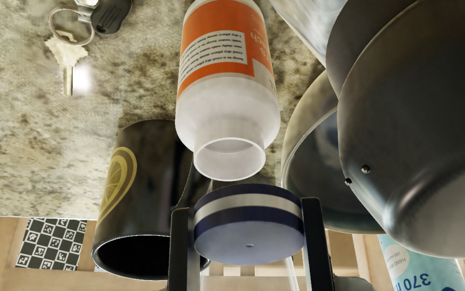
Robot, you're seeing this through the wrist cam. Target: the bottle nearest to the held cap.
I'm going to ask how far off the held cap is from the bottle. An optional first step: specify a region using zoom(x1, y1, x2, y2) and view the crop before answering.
zoom(120, 60, 320, 260)
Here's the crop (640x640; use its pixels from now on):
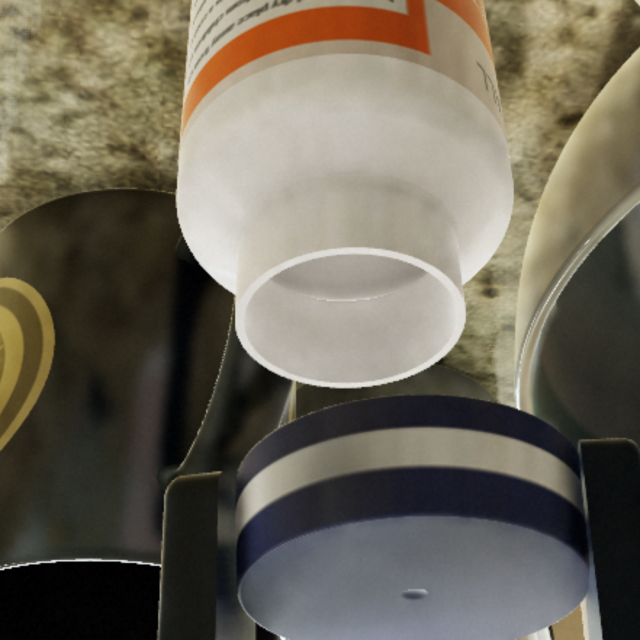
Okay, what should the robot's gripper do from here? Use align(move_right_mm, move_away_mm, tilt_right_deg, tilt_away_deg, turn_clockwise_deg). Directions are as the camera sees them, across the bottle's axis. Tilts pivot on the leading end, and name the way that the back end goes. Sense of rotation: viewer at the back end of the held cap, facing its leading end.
align(-6.1, 7.3, 1, -1, 0)
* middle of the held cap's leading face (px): (408, 483)
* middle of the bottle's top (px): (350, 323)
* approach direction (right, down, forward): [-0.04, -0.77, 0.64]
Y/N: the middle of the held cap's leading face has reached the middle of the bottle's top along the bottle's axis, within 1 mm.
no
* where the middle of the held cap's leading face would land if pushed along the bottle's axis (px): (394, 287)
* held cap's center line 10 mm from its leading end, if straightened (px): (414, 563)
